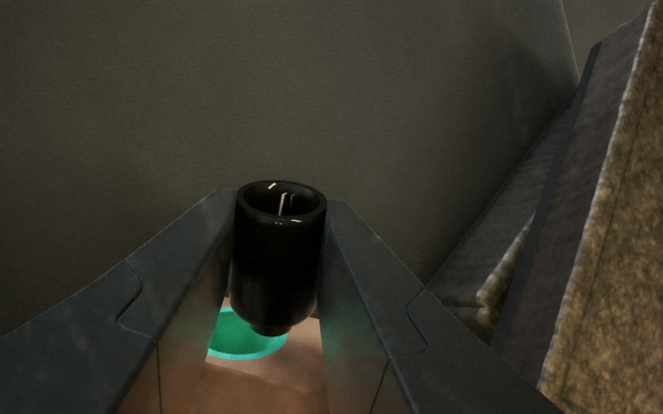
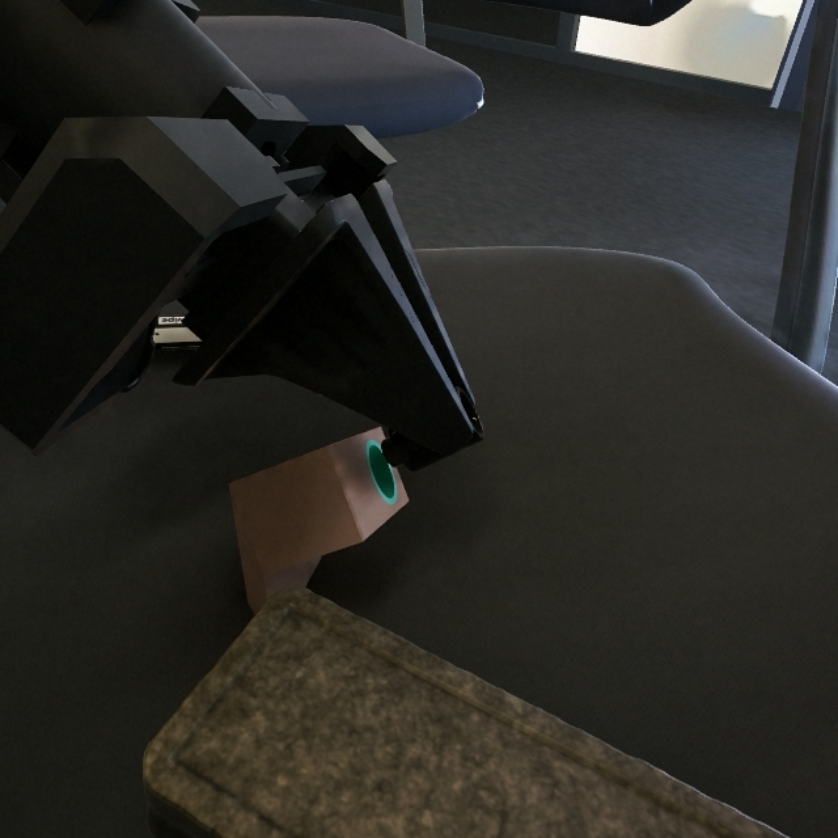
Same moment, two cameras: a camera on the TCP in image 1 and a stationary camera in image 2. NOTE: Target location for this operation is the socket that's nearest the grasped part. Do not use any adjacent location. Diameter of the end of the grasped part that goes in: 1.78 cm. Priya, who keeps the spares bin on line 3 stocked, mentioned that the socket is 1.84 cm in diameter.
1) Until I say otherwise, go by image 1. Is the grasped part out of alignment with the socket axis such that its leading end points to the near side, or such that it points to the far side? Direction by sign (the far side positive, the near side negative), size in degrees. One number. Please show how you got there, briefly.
Leading end at (270, 324)
20 mm back along its center line: (278, 241)
If it were straight, that would be at (279, 236)
The difference has a component of 4.1 px to the near side
At about 1.92 px/mm, that's 4.1 / 1.92 = 2.1 mm
Its back end leans asin(2.1 / 20) = 6° that way, so its leading end points to the far side
Answer: 6
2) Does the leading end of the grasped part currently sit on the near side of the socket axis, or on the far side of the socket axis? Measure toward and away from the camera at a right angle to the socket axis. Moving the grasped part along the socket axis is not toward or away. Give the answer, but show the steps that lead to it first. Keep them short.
Image 1: leading end at (270, 324), socket at (237, 331)
Image 2: leading end at (388, 454), socket at (382, 471)
Let g be the gap along the axis, d the offset away from image 1's camera, and s the offset to the right in image 1
s ≈ 6.9 mm
In image 1 it looks 1.9 mm out along the axis: 0.86 g + 0.51 d - 0.01 s = 1.9
In image 2 it looks -4.3 mm across the axis (down is positive): 0.93 d + 0.37 s = -4.3
Solving: g = 6.7 mm, d = -7.4 mm
Answer: near side
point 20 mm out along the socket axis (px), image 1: (244, 249)
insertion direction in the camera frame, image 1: [-0.12, 0.94, 0.32]
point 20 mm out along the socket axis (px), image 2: (438, 451)
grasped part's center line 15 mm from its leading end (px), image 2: (429, 433)
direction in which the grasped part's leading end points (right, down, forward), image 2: [-0.86, 0.44, 0.26]
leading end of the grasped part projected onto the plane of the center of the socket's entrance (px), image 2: (368, 461)
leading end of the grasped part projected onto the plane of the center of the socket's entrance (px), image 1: (267, 352)
